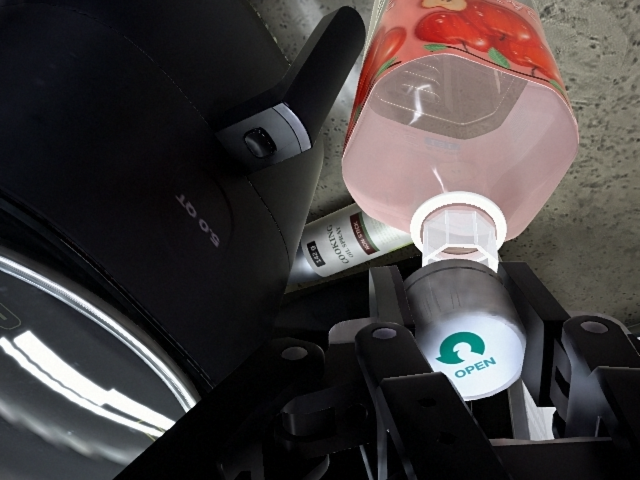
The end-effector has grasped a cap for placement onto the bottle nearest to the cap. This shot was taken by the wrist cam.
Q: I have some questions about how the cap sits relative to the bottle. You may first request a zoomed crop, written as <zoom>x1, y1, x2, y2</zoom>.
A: <zoom>280, 90, 640, 450</zoom>
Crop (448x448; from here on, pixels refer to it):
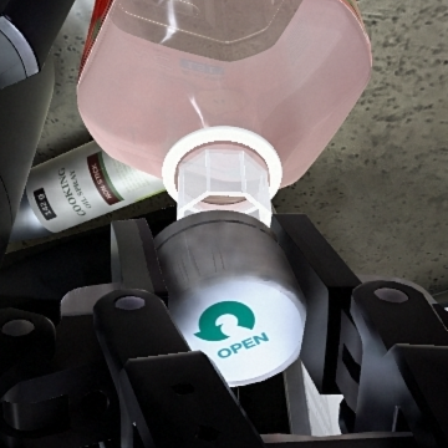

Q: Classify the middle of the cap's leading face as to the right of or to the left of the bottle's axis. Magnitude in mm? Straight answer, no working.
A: 3 mm left

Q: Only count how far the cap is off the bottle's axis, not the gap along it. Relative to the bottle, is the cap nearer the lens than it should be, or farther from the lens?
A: Nearer

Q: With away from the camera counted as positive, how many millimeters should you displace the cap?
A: 15 mm

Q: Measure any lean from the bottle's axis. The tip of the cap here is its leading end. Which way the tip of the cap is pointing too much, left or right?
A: It points too much to the left.

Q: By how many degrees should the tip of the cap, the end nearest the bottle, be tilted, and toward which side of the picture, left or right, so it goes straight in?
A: 9° to the right

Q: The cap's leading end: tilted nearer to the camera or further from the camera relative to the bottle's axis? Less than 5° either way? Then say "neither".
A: further

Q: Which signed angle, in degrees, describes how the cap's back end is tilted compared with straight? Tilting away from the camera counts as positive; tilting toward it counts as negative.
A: -9°
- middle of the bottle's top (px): (223, 226)
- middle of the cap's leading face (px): (212, 269)
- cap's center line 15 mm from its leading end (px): (225, 314)
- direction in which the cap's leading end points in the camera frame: [0.01, -0.51, 0.86]
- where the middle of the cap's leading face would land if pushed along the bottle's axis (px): (208, 182)
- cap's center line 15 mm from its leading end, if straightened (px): (214, 323)
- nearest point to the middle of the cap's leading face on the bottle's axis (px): (228, 314)
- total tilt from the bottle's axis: 12°
